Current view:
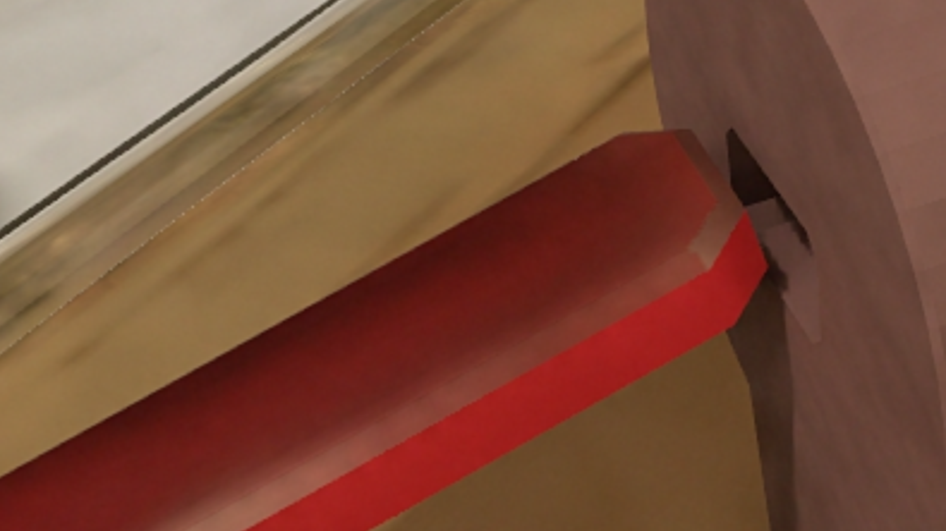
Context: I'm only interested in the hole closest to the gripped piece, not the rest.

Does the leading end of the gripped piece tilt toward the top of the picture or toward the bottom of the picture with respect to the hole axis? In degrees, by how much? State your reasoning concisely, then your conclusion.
Leading end at (730, 198)
50 mm back along its center line: (289, 440)
If it were straight, that would be at (239, 358)
The difference has a component of 93.8 px toward the bottom of the picture
At about 10.36 px/mm, that's 93.8 / 10.36 = 9.1 mm
Its rear end leans asin(9.1 / 50) = 10° that way, so its leading end points toward the top of the picture
=> 10° up
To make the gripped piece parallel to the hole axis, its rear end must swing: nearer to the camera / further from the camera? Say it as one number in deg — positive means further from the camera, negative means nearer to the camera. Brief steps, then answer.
If it were straight, the gripped piece would be seen about 76° from end-on
It's seen about 84° from end-on
Its rear end leans 84 - 76 = 8° further from the camera, so its leading end points nearer to the camera
=> -8
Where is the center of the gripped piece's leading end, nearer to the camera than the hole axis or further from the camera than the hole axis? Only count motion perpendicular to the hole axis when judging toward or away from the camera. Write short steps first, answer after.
Leading end at (730, 198), hole at (772, 234)
Gap along the axis ≈ 2.2 mm
Pushed straight in, it lands at (750, 191)
Its miss has a component of 7.3 px further from the camera
Scale that way ≈ 2.67 px/mm
Offset = 7.3 / 2.67 = 2.7 mm
=> further
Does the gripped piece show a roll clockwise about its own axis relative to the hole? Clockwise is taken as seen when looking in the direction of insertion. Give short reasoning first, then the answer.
Across its leading end, its midline runs from (700, 152) to (761, 246)
Matched to the hole, that would run from (702, 158) to (759, 240)
So it's rolled about 8° clockwise
=> yes
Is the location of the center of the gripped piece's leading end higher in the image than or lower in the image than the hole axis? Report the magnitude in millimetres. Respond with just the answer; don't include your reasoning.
4.8 mm higher
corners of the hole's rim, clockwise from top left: (724, 116), (816, 244), (821, 357), (734, 225)
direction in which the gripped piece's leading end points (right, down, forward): [0.88, -0.48, 0.04]
